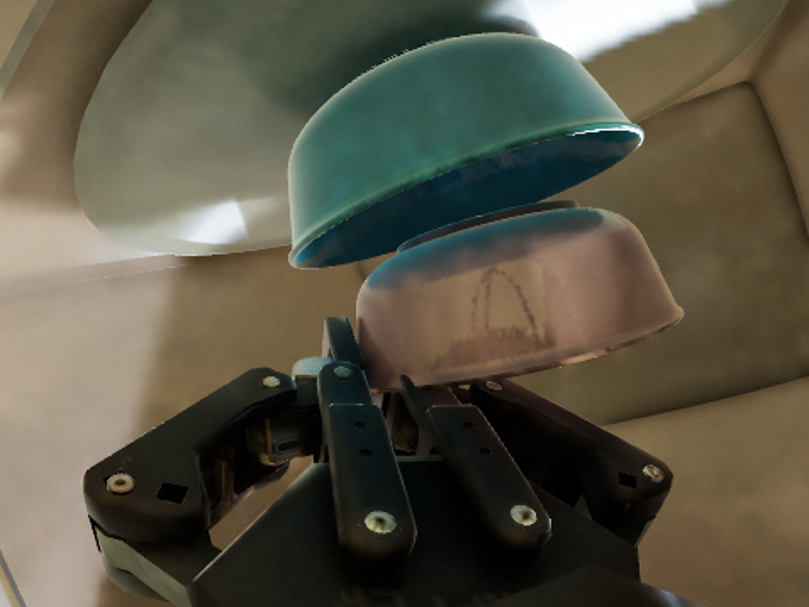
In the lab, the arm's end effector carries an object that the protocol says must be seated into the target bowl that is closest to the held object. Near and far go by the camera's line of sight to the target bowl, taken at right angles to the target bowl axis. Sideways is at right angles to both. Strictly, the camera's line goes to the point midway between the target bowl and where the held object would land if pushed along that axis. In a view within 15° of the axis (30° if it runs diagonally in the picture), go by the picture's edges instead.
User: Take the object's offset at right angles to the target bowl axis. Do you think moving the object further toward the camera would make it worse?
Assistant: No
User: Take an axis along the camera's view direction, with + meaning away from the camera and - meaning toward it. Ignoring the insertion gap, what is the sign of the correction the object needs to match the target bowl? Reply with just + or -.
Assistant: -
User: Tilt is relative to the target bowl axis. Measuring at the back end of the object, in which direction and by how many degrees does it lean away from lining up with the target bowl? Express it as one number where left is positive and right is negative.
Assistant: +5.1°
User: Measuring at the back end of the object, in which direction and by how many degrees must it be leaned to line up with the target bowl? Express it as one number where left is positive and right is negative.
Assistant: -5.1°
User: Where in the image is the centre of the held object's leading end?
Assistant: (487, 226)
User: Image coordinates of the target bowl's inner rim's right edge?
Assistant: (631, 148)
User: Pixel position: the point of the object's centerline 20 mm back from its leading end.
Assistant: (502, 285)
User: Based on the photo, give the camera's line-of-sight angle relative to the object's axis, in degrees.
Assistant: 83.5
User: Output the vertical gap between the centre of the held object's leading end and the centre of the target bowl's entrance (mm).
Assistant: 6.3
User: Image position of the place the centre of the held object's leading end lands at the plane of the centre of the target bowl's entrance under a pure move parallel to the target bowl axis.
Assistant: (480, 209)
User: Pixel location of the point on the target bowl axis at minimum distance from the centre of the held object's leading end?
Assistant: (476, 225)
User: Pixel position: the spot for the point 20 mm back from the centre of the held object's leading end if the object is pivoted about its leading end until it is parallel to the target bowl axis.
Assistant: (507, 283)
